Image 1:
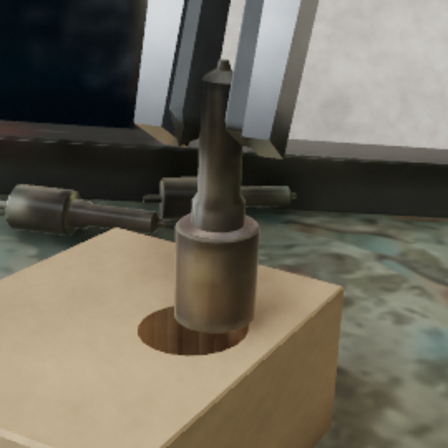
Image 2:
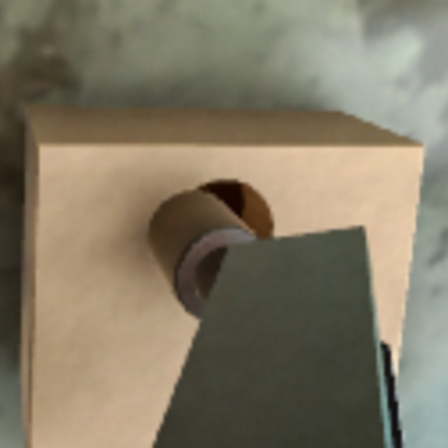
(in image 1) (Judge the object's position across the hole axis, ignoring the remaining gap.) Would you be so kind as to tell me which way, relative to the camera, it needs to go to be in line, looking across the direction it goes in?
Toward the camera
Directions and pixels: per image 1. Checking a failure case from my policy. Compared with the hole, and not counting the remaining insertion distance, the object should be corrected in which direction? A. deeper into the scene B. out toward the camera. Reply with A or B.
B
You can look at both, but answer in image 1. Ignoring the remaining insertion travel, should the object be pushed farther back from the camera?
No.
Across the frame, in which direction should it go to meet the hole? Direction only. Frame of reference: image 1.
left
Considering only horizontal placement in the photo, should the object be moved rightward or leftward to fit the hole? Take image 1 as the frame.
It should be moved leftward.
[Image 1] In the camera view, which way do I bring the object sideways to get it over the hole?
To the left
